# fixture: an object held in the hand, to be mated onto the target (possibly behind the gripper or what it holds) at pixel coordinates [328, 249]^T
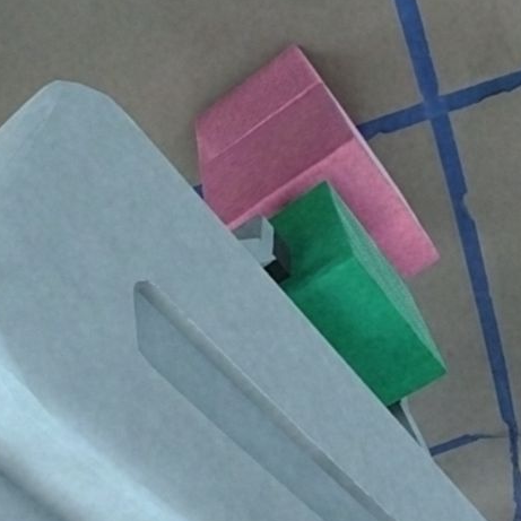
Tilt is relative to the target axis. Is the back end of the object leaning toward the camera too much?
Yes
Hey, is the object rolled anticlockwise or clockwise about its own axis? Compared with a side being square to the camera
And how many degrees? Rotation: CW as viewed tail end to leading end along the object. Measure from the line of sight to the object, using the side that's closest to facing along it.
27.6° anticlockwise
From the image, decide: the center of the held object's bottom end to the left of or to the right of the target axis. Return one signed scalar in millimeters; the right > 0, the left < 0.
-10.9
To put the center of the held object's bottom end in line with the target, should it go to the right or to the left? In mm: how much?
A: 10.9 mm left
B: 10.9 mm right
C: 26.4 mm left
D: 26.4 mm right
B
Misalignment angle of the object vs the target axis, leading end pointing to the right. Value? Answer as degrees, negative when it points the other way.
2.6
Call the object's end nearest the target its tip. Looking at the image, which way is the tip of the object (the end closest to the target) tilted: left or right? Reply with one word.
right
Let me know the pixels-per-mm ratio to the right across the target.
3.0
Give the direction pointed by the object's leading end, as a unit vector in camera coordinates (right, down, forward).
[-0.09, -0.53, 0.84]
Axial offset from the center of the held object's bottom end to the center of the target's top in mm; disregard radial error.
12.0 mm
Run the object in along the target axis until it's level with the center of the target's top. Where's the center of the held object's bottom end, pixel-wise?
(297, 258)
